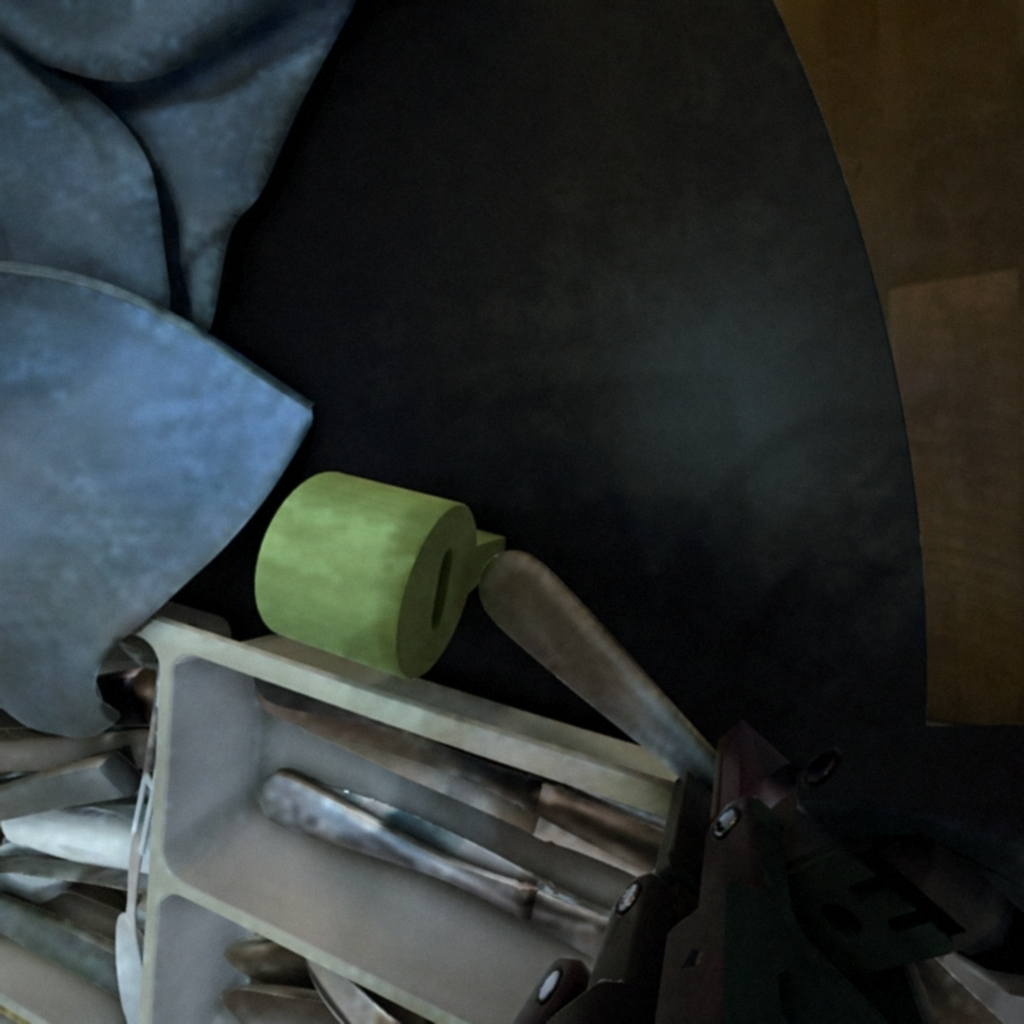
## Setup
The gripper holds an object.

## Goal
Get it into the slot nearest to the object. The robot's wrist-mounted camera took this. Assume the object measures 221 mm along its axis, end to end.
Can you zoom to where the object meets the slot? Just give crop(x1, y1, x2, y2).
crop(350, 360, 790, 800)
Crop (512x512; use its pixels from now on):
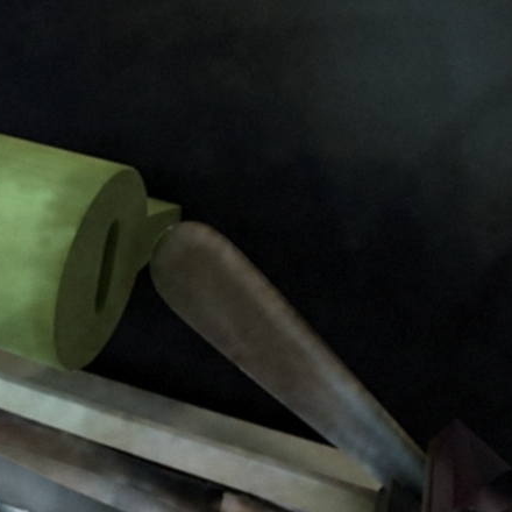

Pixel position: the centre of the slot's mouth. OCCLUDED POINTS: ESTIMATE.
[106, 268]

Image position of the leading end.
[159, 236]

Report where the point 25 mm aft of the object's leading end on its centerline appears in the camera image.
[240, 314]

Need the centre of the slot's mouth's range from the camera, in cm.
14.0 cm

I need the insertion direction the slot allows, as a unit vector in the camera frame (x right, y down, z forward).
[-0.94, -0.23, 0.26]

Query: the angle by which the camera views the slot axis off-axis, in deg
70

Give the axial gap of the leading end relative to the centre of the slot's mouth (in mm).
8.2

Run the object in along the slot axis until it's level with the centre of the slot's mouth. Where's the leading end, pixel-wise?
[126, 227]

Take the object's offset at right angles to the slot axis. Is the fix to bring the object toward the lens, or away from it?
Toward the lens, 4.4 mm.

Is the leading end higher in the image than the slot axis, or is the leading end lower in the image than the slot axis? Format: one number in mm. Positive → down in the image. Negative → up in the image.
-10.1

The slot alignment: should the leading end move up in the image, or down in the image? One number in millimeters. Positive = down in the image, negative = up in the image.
10.1

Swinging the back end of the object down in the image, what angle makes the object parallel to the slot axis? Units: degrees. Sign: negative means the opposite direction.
-27

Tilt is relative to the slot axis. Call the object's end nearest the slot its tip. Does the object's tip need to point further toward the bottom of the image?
Yes

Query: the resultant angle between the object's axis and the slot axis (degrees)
27
